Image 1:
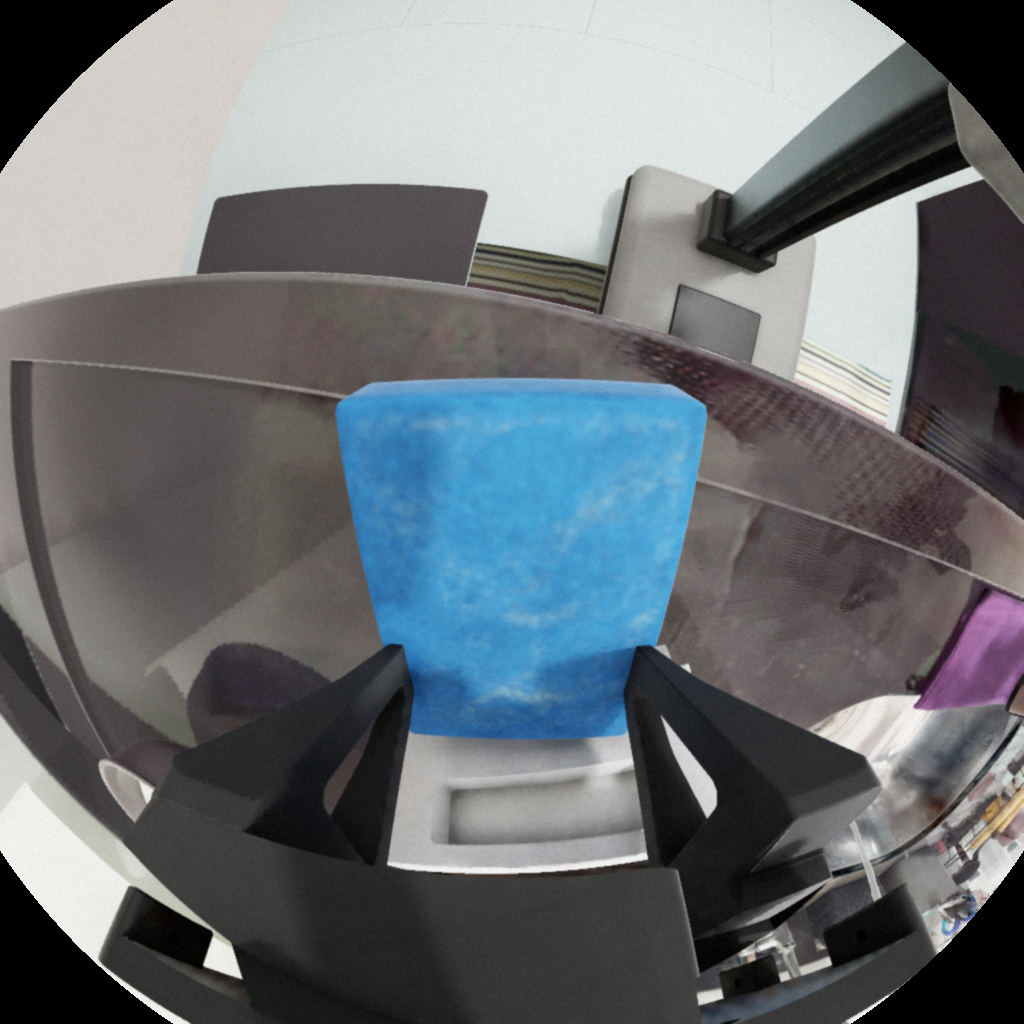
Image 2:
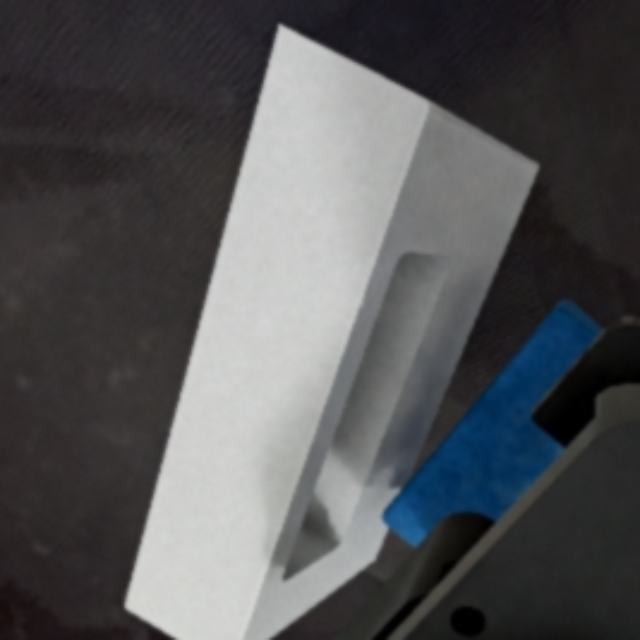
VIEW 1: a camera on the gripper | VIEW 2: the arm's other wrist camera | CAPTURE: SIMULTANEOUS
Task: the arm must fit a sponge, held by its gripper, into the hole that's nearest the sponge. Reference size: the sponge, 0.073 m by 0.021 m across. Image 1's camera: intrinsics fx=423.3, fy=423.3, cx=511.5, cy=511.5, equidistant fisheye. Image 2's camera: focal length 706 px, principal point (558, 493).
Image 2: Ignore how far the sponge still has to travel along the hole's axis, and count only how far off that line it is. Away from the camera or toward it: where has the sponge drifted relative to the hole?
Away from it

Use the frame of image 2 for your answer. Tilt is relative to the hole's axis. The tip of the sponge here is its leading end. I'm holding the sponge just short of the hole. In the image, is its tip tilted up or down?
Up

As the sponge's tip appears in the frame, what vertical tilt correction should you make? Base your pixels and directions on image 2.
Tip tilted down

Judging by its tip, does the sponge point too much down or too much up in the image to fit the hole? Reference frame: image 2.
up

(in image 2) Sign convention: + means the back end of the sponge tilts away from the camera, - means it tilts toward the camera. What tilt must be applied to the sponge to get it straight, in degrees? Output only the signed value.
-15

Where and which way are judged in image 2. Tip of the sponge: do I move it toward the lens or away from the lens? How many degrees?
Away from the lens, 15°

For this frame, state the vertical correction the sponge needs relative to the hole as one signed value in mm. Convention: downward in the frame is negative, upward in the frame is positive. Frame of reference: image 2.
-14.7 mm

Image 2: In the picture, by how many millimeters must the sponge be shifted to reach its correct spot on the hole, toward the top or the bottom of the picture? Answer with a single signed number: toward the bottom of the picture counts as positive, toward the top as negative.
+14.7 mm

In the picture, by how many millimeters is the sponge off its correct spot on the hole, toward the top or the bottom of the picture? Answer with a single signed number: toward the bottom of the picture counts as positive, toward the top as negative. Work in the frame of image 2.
-14.7 mm
